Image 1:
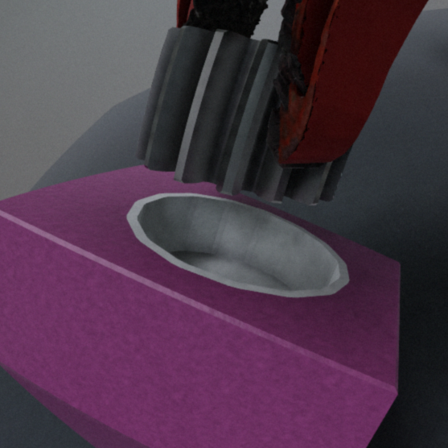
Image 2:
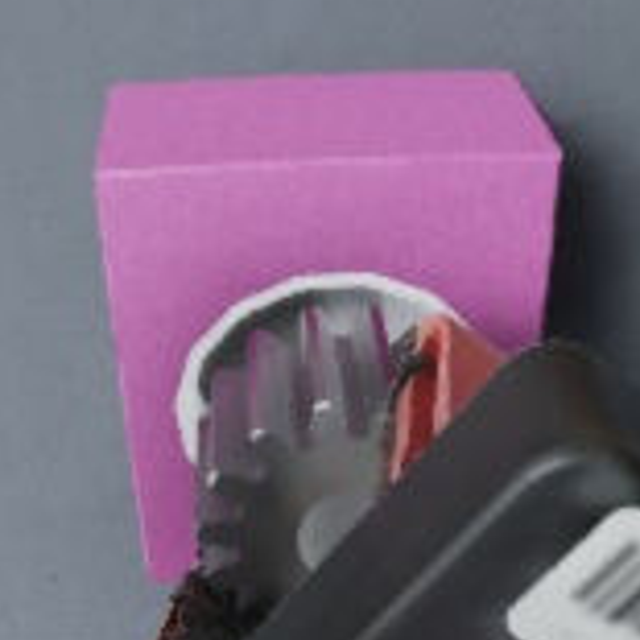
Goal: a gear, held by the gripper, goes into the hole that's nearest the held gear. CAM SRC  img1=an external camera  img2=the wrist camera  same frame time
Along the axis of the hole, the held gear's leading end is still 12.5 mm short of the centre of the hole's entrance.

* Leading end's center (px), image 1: (235, 170)
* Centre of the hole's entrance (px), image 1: (242, 235)
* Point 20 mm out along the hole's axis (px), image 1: (274, 146)
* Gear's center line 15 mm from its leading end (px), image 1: (257, 101)
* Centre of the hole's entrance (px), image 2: (335, 408)
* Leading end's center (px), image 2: (342, 428)
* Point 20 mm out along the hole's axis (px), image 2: (348, 492)
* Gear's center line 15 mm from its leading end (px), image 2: (350, 490)
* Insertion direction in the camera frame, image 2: [-0.09, -0.64, 0.76]
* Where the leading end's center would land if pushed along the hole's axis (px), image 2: (334, 378)
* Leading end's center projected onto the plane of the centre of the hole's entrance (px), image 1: (217, 225)
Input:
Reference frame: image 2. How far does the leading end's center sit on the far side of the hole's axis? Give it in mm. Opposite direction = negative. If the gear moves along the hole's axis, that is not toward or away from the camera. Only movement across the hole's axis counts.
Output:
-6.0
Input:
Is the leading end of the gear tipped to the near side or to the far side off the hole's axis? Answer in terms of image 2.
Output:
Far side
